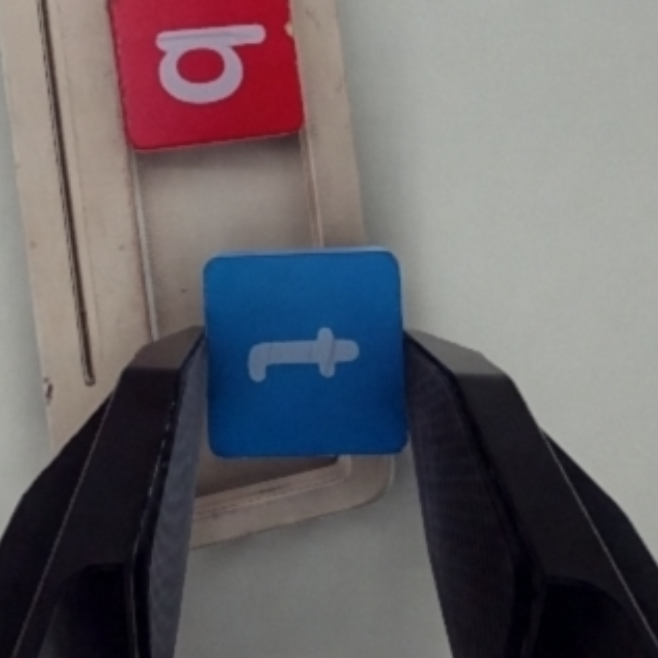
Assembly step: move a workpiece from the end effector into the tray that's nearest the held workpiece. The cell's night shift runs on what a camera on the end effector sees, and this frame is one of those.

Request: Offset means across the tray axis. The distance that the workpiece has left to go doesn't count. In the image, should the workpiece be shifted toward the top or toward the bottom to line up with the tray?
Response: Toward the top
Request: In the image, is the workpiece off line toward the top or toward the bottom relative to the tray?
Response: Toward the bottom
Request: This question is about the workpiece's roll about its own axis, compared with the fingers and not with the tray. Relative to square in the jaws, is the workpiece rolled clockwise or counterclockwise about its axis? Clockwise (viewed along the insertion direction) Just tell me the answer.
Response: counterclockwise
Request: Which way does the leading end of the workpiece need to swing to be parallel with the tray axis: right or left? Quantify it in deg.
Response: 14° left
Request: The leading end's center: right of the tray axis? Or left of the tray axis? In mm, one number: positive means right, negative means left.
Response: 9.3
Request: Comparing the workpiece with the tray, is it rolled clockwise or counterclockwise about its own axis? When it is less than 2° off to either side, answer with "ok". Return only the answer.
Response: clockwise
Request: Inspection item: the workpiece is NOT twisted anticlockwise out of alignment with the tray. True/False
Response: True
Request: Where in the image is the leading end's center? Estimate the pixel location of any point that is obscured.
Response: (302, 340)
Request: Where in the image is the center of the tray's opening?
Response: (242, 316)
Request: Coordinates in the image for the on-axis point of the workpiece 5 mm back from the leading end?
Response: (303, 347)
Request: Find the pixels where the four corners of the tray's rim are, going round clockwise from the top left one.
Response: (127, 146), (306, 125), (351, 477), (175, 520)
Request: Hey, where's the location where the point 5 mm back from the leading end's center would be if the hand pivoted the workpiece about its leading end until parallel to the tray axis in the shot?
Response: (310, 348)
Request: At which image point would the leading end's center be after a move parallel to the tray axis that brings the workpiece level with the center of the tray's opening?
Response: (291, 329)
